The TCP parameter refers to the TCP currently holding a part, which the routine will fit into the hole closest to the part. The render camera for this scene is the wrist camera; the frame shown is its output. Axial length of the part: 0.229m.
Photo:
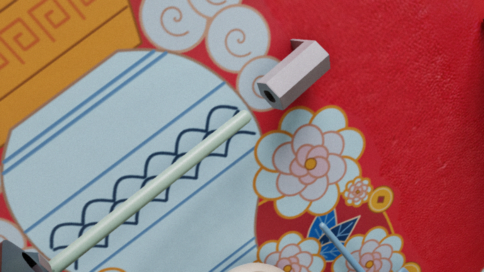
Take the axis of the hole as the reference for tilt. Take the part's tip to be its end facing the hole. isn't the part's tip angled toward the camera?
no
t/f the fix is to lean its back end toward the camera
false
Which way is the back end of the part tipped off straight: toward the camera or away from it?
The back end is tipped toward the camera.
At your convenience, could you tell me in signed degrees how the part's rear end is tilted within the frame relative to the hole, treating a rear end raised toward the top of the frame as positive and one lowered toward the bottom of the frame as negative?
+3°
